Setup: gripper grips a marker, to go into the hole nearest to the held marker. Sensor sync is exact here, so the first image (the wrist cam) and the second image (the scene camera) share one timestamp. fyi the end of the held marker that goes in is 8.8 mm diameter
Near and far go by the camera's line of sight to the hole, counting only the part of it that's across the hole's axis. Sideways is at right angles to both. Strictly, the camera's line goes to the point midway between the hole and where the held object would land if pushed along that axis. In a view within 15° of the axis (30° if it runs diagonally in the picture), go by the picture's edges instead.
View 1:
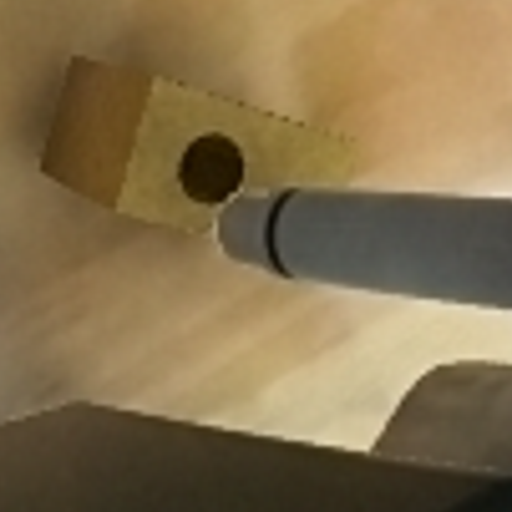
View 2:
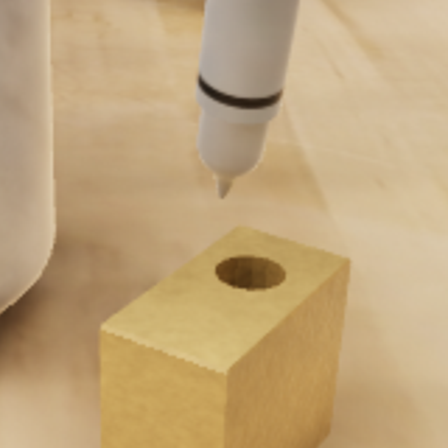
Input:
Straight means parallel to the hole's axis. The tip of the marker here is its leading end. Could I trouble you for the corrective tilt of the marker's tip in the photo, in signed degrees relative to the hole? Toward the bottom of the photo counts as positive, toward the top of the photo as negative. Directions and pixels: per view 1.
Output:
-11°
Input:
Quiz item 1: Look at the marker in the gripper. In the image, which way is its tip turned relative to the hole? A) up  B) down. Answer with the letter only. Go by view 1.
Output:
B
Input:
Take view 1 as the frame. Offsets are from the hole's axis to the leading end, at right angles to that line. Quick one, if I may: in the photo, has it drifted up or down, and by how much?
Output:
Down, 7 mm
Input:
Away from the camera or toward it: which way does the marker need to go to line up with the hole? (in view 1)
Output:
away
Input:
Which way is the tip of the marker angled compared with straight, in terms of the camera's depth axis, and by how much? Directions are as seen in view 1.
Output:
Toward the camera, 7°
